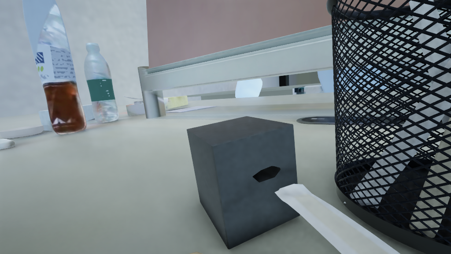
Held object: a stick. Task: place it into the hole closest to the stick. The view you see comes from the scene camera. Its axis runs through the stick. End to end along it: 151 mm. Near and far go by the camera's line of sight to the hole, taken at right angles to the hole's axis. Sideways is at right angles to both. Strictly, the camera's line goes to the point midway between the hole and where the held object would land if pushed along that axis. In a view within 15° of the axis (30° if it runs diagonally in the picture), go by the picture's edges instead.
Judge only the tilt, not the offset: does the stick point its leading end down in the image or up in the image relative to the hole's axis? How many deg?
Up, 6°
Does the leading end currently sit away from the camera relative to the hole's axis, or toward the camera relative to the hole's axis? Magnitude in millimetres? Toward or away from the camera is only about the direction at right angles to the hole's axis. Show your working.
Leading end at [287, 188], hole at [267, 173]
Gap along the axis ≈ 14.2 mm
Pushed straight in, it lands at [263, 173]
Its miss has a component of 3.2 px toward the camera
Scale that way ≈ 2.0 px/mm
Offset = 3.2 / 2.0 = 1.6 mm
Answer: Toward, 1.6 mm
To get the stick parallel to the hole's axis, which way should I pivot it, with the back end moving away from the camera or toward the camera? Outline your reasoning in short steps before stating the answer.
Leading end at [287, 188]
20 mm back along its center line: [334, 226]
If it were straight, that would be at [344, 222]
The difference has a component of 5.7 px toward the camera
At about 2.57 px/mm, that's 5.7 / 2.57 = 2.2 mm
Its back end leans asin(2.2 / 20) = 6° that way, so its leading end points away from the camera
Answer: Away
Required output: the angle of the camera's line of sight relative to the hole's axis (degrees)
41°
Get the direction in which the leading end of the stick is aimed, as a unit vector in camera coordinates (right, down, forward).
[-0.26, -0.16, 0.95]
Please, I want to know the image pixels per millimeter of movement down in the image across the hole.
2.5
